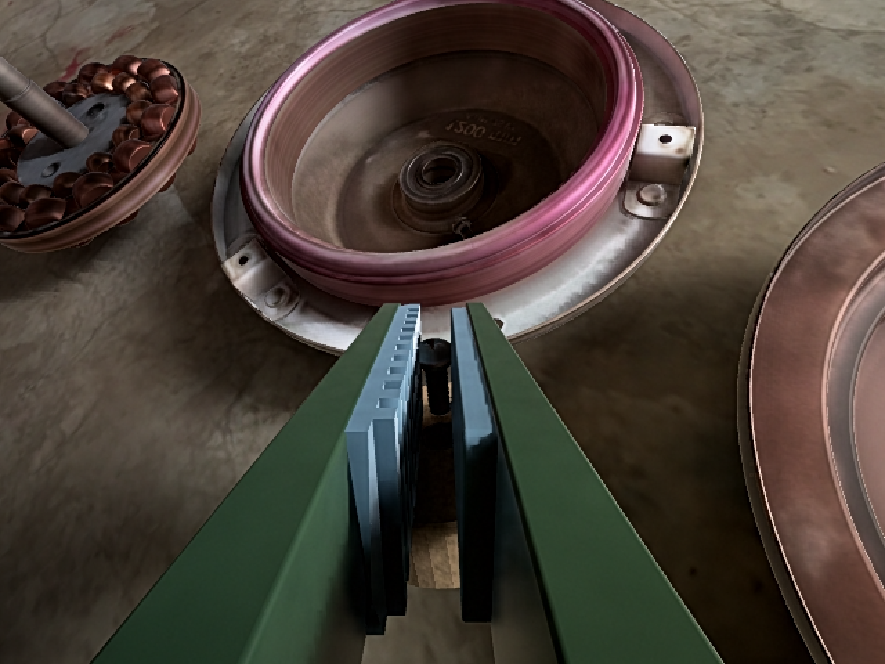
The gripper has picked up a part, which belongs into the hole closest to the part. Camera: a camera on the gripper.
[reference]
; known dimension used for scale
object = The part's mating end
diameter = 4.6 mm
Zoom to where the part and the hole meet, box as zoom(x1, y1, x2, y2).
zoom(340, 310, 510, 480)
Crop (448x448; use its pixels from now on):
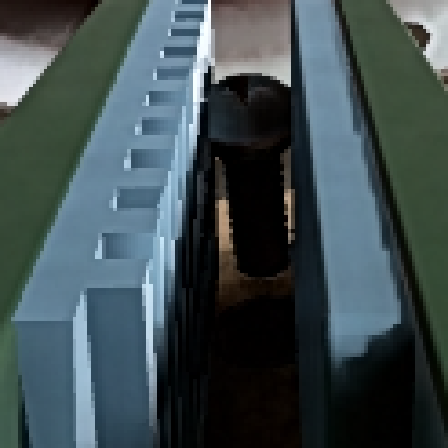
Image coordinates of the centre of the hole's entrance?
(268, 329)
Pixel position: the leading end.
(263, 264)
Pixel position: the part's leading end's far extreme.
(261, 247)
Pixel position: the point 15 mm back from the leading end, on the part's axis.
(245, 100)
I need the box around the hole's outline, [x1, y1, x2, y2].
[218, 299, 318, 361]
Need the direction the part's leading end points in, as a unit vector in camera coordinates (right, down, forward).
[0.09, 0.90, 0.44]
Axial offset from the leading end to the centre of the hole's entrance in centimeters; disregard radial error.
0.3 cm
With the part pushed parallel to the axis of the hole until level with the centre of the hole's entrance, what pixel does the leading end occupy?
(267, 293)
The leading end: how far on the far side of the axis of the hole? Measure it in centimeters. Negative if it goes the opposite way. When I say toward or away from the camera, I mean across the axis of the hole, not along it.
0.5
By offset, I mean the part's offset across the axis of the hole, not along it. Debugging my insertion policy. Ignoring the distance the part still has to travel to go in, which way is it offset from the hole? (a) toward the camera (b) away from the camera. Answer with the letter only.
b
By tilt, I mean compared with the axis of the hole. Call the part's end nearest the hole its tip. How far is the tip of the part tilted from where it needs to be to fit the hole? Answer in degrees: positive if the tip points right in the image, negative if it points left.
-2°
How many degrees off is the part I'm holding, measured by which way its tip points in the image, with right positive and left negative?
-2°
